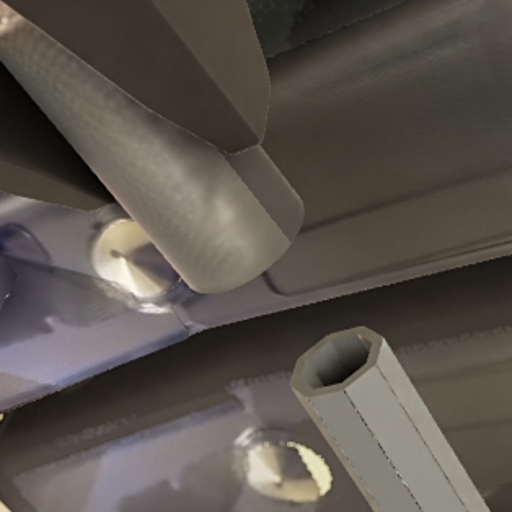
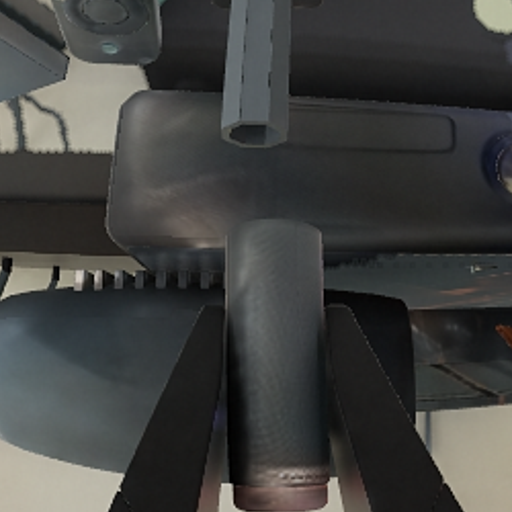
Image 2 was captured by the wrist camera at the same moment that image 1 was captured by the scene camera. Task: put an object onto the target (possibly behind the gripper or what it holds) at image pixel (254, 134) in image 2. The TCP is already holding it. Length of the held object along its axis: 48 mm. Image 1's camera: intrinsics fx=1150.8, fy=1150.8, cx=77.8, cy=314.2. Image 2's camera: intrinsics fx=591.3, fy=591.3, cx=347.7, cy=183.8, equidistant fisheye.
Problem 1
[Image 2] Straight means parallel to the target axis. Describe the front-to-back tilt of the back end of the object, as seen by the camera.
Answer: Leaning toward the camera
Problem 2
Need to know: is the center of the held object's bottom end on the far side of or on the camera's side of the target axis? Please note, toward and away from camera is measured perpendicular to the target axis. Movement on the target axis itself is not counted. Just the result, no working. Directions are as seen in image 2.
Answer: Far side
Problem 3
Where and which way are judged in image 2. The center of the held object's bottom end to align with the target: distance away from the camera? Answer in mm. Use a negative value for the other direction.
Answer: -3.3
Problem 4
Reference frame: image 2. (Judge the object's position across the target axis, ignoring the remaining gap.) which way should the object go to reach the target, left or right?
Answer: left
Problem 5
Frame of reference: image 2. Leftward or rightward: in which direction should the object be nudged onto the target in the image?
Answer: Leftward
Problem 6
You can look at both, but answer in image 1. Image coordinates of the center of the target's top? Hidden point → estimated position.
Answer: [335, 361]
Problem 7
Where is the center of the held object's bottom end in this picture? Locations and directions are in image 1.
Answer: [242, 240]
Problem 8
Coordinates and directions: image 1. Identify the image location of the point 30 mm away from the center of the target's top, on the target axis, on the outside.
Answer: [213, 170]
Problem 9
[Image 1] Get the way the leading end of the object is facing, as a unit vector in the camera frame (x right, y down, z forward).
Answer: [0.61, 0.65, 0.46]
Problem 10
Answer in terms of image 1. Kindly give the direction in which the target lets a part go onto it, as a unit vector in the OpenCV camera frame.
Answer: [0.55, 0.74, 0.39]
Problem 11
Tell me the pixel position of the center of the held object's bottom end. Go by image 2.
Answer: [273, 237]
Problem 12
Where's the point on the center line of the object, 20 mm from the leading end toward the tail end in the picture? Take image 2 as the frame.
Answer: [275, 347]
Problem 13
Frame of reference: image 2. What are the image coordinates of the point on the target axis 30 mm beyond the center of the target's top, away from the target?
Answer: [250, 298]
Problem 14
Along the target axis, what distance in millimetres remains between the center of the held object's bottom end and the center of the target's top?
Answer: 18.4 mm
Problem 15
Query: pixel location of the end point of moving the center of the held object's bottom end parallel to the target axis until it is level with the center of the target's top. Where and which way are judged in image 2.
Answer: [275, 142]
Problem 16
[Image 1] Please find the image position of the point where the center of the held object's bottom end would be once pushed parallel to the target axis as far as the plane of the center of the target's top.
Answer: [313, 350]
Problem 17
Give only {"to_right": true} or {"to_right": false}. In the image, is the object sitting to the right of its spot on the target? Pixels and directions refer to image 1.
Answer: {"to_right": false}
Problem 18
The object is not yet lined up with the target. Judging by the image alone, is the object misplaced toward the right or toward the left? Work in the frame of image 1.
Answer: Toward the left
